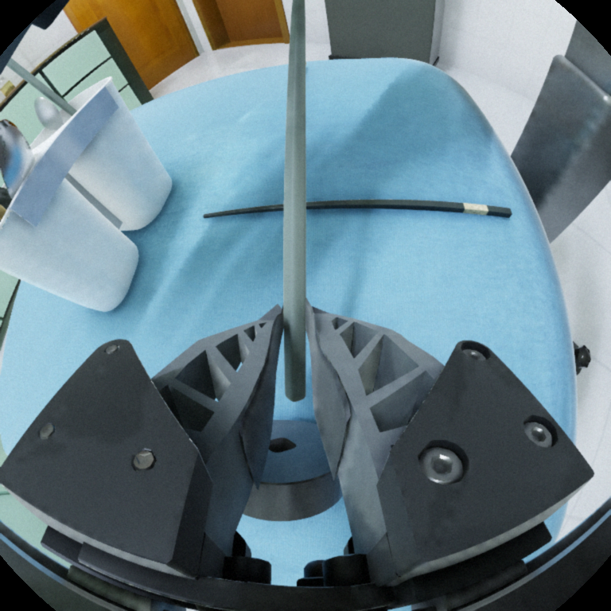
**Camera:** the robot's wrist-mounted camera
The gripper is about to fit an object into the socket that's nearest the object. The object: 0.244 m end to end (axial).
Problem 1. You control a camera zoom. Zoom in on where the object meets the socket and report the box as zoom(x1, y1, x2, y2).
zoom(200, 310, 360, 470)
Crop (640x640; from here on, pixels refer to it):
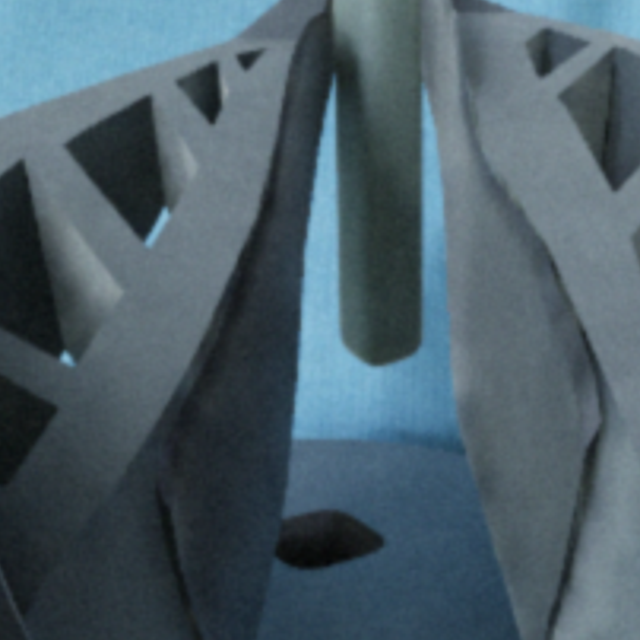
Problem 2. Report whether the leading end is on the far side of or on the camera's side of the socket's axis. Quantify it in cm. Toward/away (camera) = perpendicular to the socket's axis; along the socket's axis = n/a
camera's side, 0.3 cm
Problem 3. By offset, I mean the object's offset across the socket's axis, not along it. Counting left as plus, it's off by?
-7 mm
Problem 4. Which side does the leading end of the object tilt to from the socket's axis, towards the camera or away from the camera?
away
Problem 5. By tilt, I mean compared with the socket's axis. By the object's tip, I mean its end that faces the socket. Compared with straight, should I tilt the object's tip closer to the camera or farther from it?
Closer to the camera.
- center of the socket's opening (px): [318, 538]
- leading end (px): [381, 351]
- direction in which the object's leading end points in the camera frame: [0.00, 0.98, 0.19]
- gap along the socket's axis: 2.2 cm
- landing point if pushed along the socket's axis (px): [381, 552]
